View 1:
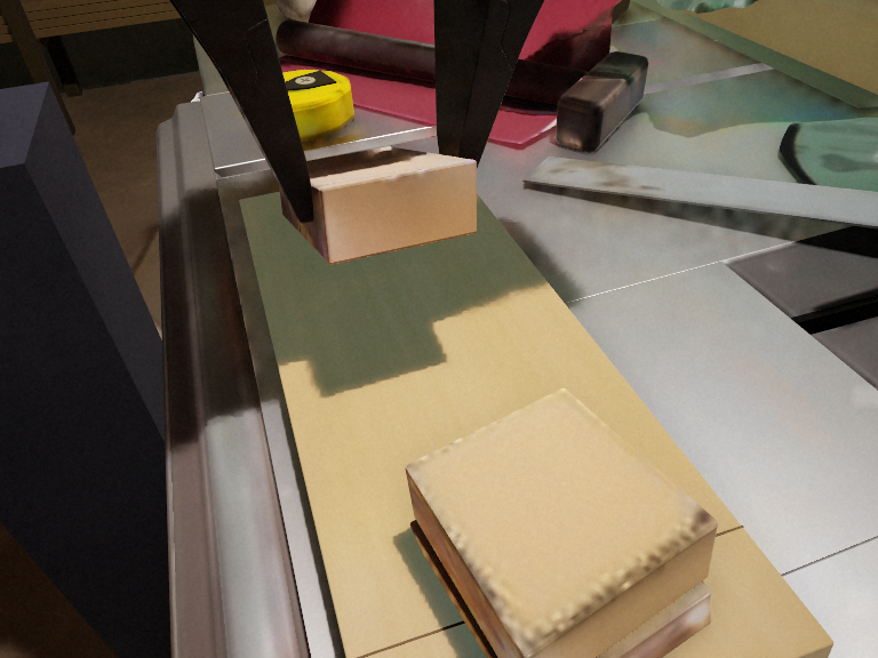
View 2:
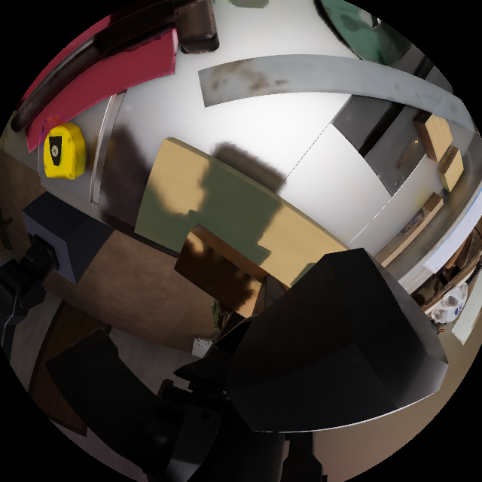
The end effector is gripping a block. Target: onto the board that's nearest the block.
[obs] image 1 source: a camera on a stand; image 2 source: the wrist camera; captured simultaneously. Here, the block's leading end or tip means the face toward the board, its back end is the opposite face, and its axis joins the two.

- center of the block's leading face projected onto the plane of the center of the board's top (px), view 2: (235, 246)

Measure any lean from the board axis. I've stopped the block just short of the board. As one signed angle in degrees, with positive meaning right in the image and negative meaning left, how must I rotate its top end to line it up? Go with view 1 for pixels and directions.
3°
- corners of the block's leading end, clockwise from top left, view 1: (283, 218), (392, 196), (487, 230), (330, 266)

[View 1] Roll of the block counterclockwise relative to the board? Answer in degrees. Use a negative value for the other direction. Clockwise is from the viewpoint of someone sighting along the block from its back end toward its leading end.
+3

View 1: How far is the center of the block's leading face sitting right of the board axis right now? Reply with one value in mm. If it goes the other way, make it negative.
-16.4

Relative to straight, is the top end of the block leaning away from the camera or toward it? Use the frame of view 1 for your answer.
It leans 21 degrees away from the camera.

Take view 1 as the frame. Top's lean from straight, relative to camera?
21° away from the camera.
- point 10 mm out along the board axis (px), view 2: (263, 255)
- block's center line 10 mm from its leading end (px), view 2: (230, 280)
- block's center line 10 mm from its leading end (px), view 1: (362, 192)

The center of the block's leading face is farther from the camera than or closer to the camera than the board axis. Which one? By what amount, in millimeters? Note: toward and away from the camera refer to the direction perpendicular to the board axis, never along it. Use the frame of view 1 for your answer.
21.0 mm farther

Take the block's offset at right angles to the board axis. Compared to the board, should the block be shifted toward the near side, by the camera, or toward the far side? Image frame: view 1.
Toward the near side, 21.0 mm.
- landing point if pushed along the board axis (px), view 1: (379, 306)
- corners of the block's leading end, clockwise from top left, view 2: (199, 222), (294, 287), (264, 312), (182, 258)
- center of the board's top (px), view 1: (431, 340)
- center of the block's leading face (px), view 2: (234, 272)
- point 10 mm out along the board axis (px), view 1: (430, 317)
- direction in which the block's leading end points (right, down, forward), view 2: [0.28, -0.42, 0.86]
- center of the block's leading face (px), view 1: (367, 223)
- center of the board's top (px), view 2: (262, 248)

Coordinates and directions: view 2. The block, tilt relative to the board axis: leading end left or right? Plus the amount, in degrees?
16° right

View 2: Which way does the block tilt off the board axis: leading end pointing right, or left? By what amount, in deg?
16° right
